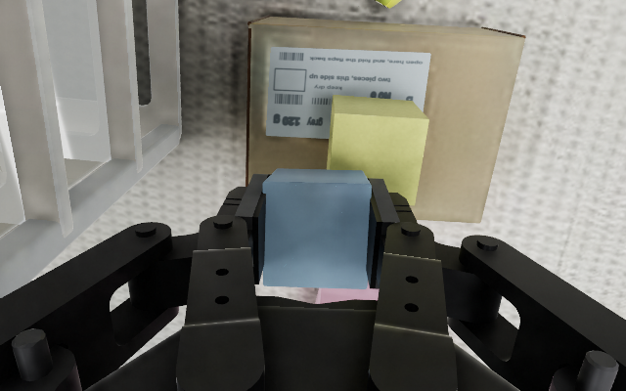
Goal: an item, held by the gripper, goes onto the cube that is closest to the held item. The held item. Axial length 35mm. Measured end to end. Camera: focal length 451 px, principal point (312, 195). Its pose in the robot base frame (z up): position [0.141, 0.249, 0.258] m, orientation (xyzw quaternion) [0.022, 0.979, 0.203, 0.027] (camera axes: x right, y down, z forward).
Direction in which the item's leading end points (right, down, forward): [0.04, -0.17, 0.98]
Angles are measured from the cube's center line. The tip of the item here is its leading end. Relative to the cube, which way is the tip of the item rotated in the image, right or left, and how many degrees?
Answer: Left, 1.6 degrees
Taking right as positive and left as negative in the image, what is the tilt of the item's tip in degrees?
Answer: -1.6°
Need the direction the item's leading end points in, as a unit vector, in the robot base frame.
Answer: [0.02, 0.23, -0.97]
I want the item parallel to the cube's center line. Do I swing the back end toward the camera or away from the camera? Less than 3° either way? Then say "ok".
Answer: Away
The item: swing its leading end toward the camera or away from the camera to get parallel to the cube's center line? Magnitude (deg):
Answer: 13.4° toward
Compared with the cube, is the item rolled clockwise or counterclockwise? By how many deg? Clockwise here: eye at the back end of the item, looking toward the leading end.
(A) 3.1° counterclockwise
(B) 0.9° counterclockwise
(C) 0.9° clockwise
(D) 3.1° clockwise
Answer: A
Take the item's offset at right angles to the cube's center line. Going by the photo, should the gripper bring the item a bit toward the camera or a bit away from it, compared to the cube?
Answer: A bit toward the camera, 17.7 mm.
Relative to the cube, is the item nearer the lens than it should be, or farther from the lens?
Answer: Farther
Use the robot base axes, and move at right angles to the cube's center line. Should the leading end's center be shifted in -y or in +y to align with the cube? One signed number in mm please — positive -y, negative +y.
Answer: 18.5
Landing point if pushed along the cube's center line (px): (319, 206)
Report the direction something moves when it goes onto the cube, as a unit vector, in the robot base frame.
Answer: [0.00, 0.00, -1.00]
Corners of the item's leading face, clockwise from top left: (275, 168), (363, 170), (360, 256), (275, 253)
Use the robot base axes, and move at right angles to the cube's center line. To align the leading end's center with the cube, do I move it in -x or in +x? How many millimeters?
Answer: 22.6 mm -x
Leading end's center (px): (318, 212)
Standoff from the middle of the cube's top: 5.5 mm
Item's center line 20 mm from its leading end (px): (317, 224)
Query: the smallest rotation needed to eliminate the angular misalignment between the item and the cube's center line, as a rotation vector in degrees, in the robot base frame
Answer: [-13, 1, 0]
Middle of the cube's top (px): (375, 161)
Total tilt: 13.5°
